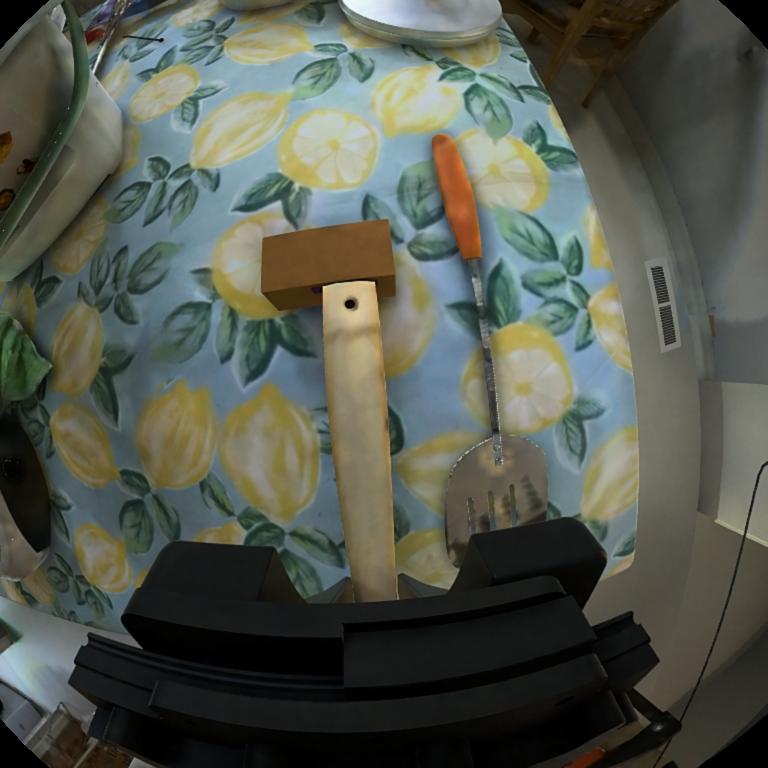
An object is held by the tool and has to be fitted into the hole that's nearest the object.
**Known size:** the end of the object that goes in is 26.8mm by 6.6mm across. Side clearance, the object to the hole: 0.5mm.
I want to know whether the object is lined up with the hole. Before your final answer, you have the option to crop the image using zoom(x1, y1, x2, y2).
zoom(240, 230, 500, 490)
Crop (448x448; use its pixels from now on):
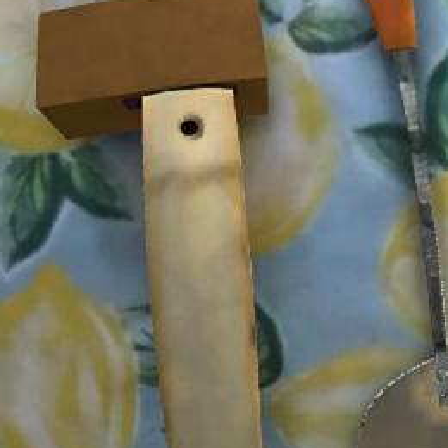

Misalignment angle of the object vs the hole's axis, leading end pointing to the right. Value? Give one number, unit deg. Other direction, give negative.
0.0

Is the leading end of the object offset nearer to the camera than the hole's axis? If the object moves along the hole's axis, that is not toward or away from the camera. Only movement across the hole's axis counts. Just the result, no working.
Yes

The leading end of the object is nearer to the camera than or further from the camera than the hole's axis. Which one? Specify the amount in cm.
0.59 cm nearer

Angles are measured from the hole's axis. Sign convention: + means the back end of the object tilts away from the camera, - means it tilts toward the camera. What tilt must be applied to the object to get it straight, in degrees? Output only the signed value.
+4.5

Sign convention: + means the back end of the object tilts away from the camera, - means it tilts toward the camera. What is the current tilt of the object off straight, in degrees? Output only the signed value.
-4.5
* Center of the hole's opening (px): (180, 97)
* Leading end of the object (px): (185, 93)
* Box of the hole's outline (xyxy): [134, 87, 226, 107]
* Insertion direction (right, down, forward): [-0.10, -0.98, 0.14]
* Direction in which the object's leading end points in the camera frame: [-0.10, -0.97, 0.22]
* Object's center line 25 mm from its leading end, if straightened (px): (191, 174)
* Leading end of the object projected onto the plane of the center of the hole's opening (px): (185, 89)
